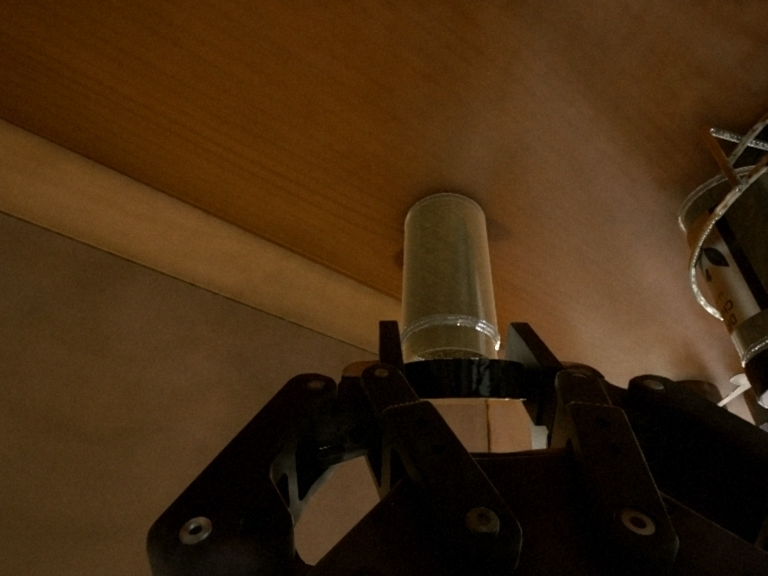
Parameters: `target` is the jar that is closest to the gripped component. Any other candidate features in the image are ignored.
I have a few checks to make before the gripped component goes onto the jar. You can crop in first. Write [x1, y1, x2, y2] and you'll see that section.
[320, 230, 570, 480]
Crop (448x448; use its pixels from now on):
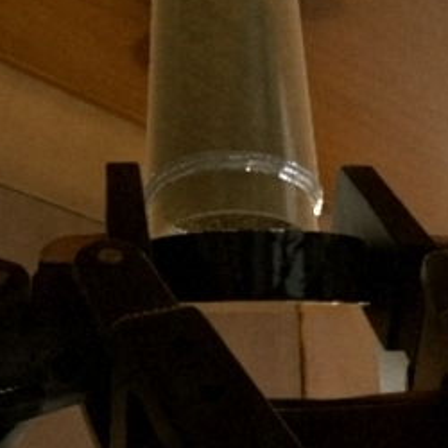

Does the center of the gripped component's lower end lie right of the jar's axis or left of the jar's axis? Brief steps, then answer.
Leading end at [248, 245], jar at [233, 251]
Gap along the axis ≈ 11.2 mm
Pushed straight on, it lands at [246, 196]
Its miss has a component of 15.5 px right
Scale that way ≈ 4.51 px/mm
Offset = 15.5 / 4.51 = 3.4 mm
=> right

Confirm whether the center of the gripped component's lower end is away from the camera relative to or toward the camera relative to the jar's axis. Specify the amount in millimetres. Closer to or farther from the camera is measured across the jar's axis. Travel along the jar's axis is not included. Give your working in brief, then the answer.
Leading end at [248, 245], jar at [233, 251]
Gap along the axis ≈ 11.2 mm
Pushed straight on, it lands at [246, 196]
Its miss has a component of 54.1 px toward the camera
Scale that way ≈ 2.1 px/mm
Offset = 54.1 / 2.1 = 25.8 mm
=> toward, 25.8 mm

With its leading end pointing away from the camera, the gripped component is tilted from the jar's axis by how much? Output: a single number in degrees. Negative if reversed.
-19
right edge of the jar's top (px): [320, 250]
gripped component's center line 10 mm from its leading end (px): [251, 295]
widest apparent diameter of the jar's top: 171 px
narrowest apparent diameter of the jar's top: 75 px
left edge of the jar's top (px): [148, 252]
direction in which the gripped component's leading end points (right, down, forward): [0.00, -0.95, 0.30]
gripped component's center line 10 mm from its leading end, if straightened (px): [251, 291]
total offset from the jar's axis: 26.0 mm
